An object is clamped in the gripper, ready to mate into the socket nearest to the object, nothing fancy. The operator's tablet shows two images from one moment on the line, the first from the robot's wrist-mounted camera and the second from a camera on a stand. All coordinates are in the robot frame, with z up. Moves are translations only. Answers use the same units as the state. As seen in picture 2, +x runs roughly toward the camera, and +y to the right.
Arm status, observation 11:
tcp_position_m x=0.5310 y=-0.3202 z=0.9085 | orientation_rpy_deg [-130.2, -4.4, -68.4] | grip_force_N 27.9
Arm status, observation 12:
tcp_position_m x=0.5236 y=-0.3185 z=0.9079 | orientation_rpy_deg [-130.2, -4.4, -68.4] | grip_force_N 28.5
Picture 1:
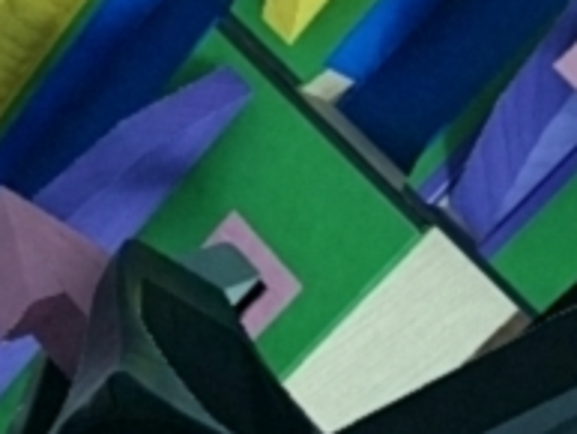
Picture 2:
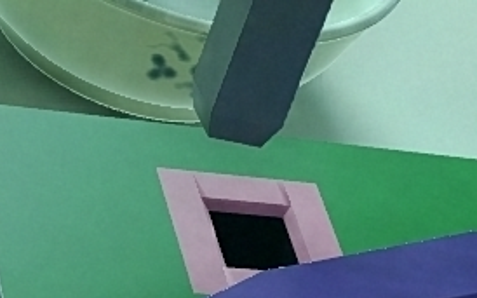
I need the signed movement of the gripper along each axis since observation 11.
x=-0.0074 y=0.0017 z=-0.0006
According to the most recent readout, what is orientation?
[-130.2, -4.4, -68.4]
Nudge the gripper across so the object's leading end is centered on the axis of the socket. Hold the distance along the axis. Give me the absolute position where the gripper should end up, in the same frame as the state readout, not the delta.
x=0.5244 y=-0.3094 z=0.9079
